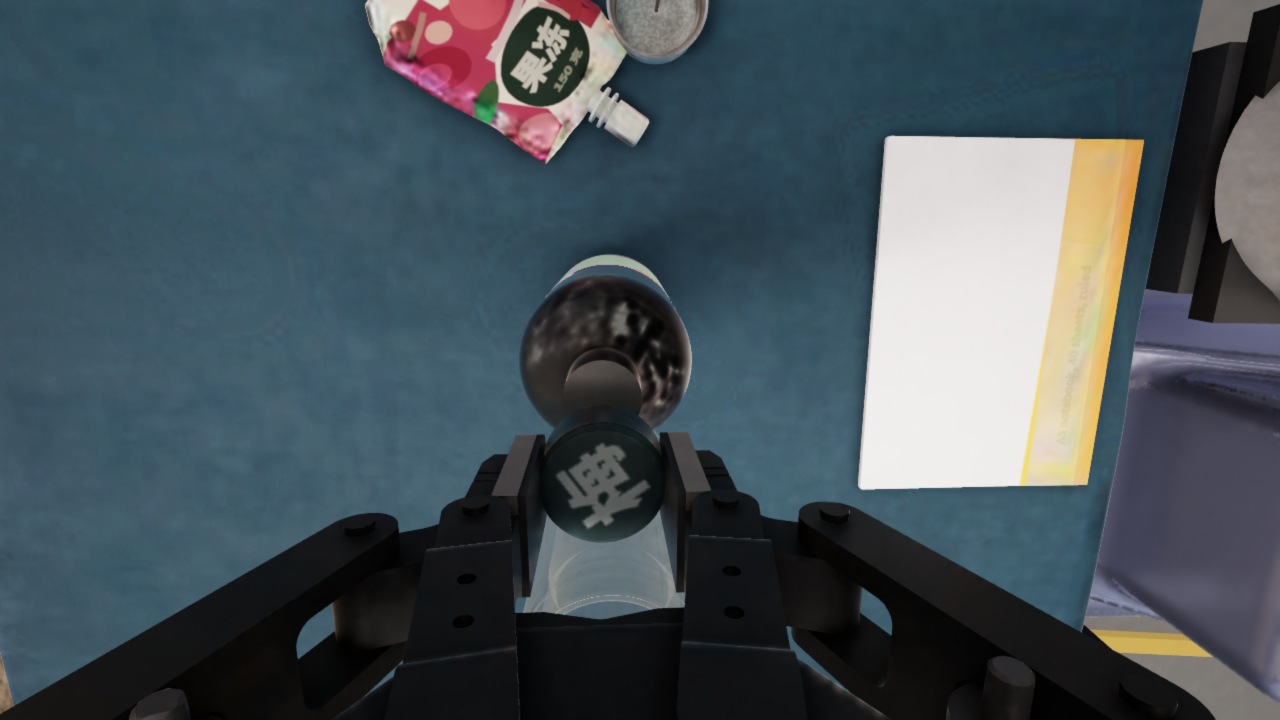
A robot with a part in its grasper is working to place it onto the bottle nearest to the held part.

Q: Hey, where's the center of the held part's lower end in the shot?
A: (603, 461)
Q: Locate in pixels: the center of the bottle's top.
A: (602, 399)
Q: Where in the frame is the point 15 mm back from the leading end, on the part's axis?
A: (602, 486)
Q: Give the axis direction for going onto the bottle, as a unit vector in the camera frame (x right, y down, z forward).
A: [-0.04, -0.23, 0.97]
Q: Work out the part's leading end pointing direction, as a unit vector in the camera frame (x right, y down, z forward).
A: [-0.05, -0.23, 0.97]
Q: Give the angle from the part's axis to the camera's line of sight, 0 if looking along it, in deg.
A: 22°
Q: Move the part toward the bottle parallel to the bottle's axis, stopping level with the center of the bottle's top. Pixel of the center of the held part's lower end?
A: (605, 419)
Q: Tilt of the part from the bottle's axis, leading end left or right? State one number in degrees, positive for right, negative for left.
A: -1
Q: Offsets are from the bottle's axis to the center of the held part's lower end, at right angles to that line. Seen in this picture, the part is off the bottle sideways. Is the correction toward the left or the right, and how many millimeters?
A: Toward the left, 1.3 mm
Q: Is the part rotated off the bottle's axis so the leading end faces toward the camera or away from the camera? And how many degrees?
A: 0°
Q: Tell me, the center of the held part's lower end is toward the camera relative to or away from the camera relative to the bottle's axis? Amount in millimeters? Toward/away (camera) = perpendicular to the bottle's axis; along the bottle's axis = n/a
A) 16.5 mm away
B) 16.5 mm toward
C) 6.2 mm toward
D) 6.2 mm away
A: D
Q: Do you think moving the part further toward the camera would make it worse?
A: No
